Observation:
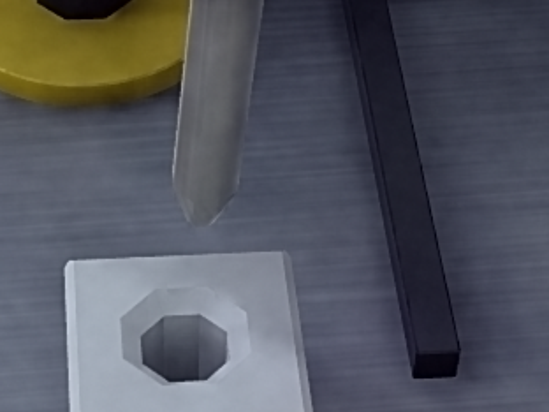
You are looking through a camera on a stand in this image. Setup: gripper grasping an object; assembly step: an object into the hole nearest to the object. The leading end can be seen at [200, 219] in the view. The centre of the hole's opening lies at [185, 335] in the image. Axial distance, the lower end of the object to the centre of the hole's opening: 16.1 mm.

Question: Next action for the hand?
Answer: Tilt the object's rear end 4° left and 2° to the near side, pivoting on its leading end. Move the object 1.3 mm left. Then slide it straight in.
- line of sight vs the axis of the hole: 41°
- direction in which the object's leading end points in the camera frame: [-0.08, 0.69, 0.72]
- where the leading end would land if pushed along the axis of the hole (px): [198, 329]
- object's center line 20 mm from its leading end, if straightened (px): [203, 61]
